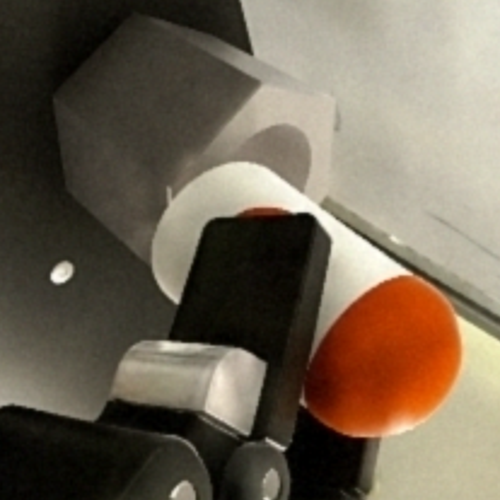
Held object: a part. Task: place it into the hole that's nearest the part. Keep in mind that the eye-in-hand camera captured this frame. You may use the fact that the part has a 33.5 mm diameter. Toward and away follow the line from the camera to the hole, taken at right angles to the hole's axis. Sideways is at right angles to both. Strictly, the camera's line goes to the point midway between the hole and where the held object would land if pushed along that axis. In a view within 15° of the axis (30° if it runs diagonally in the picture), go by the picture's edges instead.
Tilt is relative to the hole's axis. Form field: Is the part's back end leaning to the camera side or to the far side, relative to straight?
The back end leans 11° to the camera side.
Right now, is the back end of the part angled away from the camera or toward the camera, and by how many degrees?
Toward the camera, 11 degrees
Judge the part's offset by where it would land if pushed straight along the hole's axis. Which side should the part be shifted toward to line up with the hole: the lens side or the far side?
the far side
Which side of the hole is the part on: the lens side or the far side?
the lens side
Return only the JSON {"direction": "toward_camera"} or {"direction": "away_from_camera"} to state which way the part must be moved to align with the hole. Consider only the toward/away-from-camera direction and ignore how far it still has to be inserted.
{"direction": "away_from_camera"}
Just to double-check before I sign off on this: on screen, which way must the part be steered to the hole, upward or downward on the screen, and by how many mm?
Upward, 12.5 mm
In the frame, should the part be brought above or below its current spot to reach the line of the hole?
Above
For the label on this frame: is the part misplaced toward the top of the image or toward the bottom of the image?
Bottom
